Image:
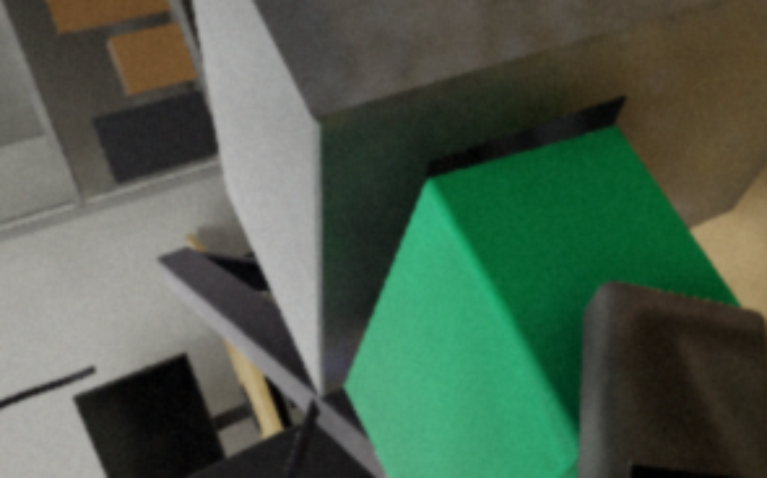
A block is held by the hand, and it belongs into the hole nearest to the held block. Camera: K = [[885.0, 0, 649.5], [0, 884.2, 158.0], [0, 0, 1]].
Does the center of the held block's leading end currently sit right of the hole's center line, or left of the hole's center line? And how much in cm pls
Left, 0.73 cm

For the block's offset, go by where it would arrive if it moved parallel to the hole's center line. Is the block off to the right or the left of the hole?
It's off to the left.

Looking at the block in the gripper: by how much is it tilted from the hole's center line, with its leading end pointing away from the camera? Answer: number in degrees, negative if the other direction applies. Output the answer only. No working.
0

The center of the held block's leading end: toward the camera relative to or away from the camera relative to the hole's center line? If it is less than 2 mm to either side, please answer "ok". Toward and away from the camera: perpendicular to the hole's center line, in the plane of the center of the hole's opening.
Toward

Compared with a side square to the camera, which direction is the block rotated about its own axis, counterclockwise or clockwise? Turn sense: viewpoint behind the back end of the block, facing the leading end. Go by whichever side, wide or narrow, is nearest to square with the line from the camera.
Clockwise

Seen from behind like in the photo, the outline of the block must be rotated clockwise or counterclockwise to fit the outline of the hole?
counterclockwise

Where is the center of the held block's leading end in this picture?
(468, 267)

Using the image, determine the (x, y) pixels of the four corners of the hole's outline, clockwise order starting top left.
(428, 162), (628, 93), (546, 275), (398, 340)

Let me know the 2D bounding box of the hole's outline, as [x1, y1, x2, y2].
[398, 93, 628, 340]

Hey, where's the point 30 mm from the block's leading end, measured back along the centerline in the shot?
(564, 434)

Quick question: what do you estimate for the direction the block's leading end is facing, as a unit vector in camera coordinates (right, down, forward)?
[-0.54, -0.77, 0.34]

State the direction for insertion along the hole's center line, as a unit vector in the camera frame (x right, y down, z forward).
[-0.52, -0.78, 0.34]

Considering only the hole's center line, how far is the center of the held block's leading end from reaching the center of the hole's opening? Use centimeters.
0.68 cm

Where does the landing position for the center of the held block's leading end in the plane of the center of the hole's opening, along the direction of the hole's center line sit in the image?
(449, 232)
